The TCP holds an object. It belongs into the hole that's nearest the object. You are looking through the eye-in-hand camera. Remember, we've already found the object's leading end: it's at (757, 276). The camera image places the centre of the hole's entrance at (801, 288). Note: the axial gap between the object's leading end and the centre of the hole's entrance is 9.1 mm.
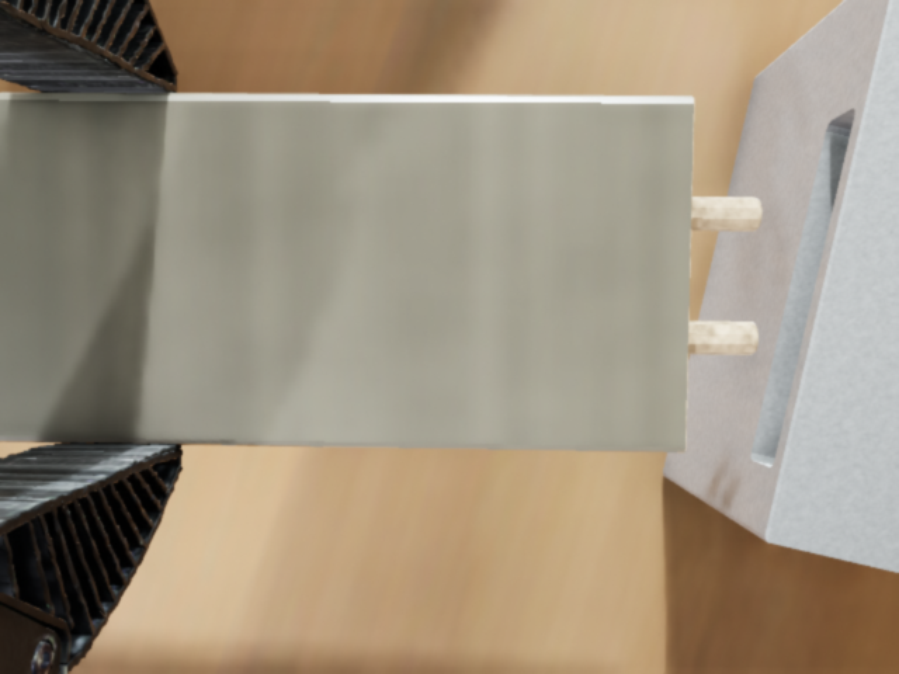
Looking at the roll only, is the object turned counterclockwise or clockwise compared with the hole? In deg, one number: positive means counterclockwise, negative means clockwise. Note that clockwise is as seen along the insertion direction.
-4

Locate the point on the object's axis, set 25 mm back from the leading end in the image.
(615, 275)

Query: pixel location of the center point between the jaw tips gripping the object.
(125, 269)

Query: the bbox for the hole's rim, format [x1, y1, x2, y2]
[749, 105, 856, 468]

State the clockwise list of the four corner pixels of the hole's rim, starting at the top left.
(827, 122), (856, 105), (772, 468), (749, 459)

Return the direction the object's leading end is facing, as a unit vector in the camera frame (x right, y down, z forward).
[1.00, 0.01, -0.03]

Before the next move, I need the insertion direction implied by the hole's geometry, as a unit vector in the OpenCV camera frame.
[0.97, 0.23, 0.00]

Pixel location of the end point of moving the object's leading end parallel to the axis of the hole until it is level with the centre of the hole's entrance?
(807, 288)
